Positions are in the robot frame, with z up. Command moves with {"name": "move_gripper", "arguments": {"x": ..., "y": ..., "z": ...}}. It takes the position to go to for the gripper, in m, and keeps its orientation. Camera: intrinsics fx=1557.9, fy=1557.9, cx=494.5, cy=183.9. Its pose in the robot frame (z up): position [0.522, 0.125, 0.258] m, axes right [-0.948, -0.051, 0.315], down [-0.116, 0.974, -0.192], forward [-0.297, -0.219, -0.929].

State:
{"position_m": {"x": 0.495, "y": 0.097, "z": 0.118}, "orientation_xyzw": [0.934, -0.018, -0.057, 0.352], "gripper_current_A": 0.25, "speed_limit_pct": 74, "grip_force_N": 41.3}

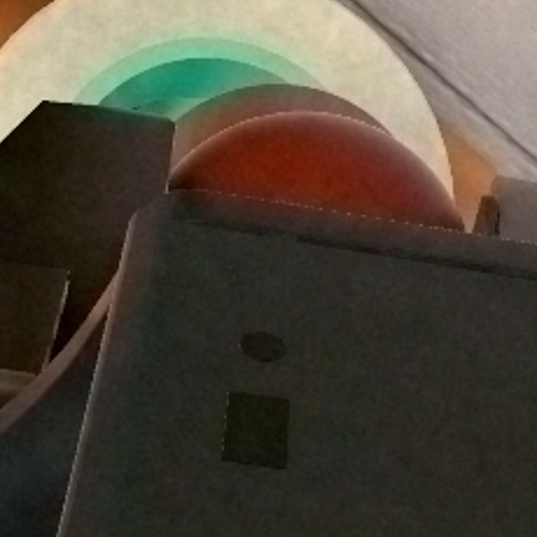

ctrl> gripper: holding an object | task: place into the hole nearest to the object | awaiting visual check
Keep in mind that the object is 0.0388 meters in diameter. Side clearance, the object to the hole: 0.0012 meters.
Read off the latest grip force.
41.3 N
